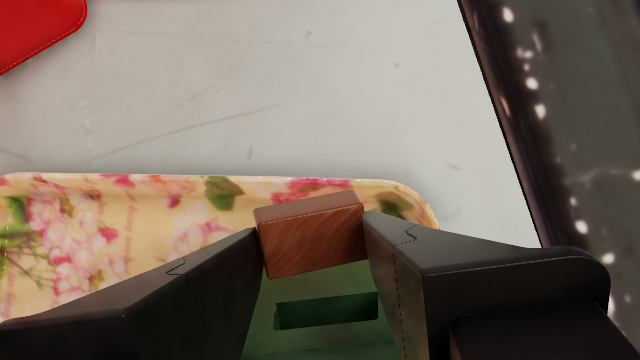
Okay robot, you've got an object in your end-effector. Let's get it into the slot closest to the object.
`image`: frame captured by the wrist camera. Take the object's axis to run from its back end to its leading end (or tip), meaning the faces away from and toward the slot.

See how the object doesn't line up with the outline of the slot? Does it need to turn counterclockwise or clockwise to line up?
clockwise
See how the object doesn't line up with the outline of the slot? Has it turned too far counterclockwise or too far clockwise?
counterclockwise
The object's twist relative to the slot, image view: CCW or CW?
CCW
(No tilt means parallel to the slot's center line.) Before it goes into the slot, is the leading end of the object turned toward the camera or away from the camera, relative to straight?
toward
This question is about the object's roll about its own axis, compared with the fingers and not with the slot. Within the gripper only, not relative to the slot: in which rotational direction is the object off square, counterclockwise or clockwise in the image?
Counterclockwise
